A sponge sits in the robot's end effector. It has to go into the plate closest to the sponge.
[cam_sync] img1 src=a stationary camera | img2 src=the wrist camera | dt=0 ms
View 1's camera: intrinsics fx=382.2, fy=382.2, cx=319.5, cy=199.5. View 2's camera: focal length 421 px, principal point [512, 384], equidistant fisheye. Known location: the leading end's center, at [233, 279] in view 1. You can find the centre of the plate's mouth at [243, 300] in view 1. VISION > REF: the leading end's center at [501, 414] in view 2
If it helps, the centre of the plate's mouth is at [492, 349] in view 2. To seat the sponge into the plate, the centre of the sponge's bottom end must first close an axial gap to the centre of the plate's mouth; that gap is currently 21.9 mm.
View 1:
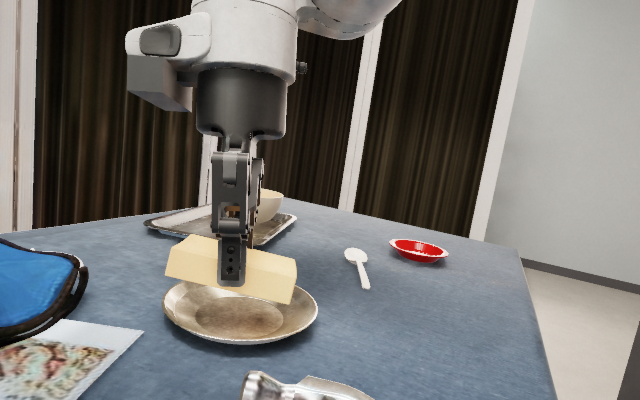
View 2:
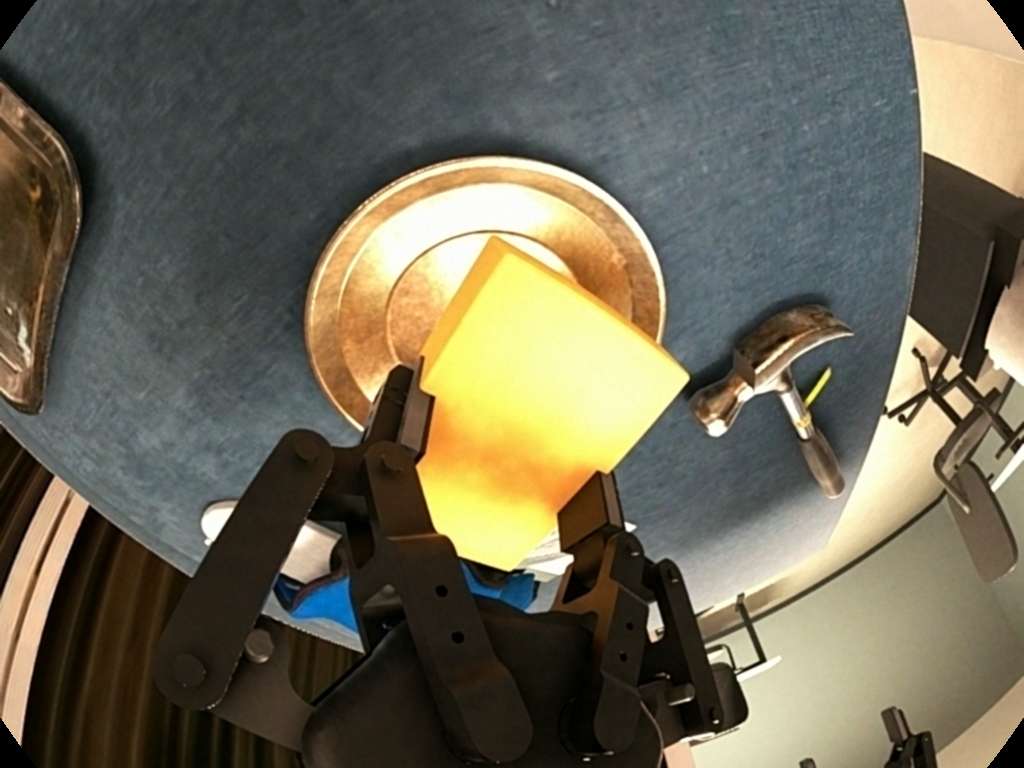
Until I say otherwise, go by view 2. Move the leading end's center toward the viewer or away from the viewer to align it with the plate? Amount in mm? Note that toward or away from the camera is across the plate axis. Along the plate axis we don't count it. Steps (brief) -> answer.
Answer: View 2: leading end at [501, 414], plate at [492, 349]
View 1: leading end at [233, 279], plate at [243, 300]
Let g be the gap along the axis, d the offset away from view 2's camera, and s the offset to the right in view 2
s ≈ -1.1 mm
In view 2 it looks 22.5 mm out along the axis: 0.57 g + 0.82 d + 0.01 s = 22.5
In view 1 it looks 17.2 mm out along the axis: 0.91 g - 0.25 d - 0.33 s = 17.2
Solving: g = 21.9 mm, d = 12.3 mm
=> 12.3 mm toward
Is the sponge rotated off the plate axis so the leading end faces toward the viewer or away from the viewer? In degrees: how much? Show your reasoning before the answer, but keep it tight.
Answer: If it were straight, the sponge would be seen about 44° from end-on
It's seen about 34° from end-on
Its back end leans 44 - 34 = 10° toward the viewer, so its leading end points away from the viewer
=> 10° away
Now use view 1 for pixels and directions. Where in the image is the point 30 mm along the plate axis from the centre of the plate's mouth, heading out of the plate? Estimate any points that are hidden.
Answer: [246, 268]
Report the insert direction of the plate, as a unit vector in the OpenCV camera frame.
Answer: [-0.14, 0.98, 0.15]
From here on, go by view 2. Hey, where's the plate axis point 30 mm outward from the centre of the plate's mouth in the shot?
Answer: [502, 403]
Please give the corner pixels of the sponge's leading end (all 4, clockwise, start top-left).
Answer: [492, 231], [663, 342], [506, 530], [354, 475]
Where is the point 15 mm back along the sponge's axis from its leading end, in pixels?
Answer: [506, 440]
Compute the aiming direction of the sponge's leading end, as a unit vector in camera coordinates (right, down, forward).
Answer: [-0.13, -0.49, 0.86]
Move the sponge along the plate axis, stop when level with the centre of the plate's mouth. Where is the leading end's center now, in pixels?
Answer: [494, 375]
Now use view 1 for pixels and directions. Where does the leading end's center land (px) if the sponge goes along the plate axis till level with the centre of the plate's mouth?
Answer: [231, 302]
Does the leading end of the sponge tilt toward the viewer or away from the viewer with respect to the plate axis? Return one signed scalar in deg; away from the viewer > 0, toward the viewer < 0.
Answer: -5
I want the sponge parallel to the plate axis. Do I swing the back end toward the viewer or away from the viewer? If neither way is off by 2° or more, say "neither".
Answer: Toward
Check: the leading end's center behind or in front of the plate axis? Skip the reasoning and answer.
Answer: In front
